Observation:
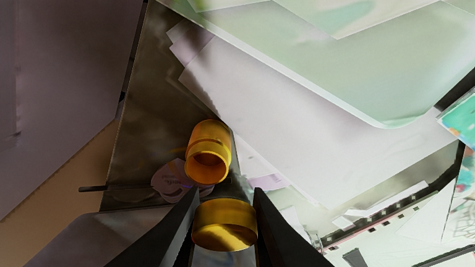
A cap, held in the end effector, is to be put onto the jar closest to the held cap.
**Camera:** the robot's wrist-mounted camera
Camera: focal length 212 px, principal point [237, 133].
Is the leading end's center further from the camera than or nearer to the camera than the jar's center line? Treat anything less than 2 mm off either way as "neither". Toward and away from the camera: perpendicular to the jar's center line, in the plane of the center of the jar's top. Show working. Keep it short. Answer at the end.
Leading end at [225, 215], jar at [206, 168]
Gap along the axis ≈ 26.3 mm
Pushed straight on, it lands at [226, 177]
Its miss has a component of 6.5 px further from the camera
Scale that way ≈ 1.37 px/mm
Offset = 6.5 / 1.37 = 4.7 mm
=> further

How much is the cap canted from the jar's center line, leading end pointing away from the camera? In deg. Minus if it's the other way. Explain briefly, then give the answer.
If it were straight, the cap would be seen about 51° from end-on
It's seen about 62° from end-on
Its back end leans 62 - 51 = 11° further from the camera, so its leading end points nearer to the camera
=> -11
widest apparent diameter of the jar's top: 44 px
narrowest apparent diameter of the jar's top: 34 px
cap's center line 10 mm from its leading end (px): [224, 237]
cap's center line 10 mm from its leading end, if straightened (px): [224, 234]
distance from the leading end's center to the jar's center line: 12.6 mm
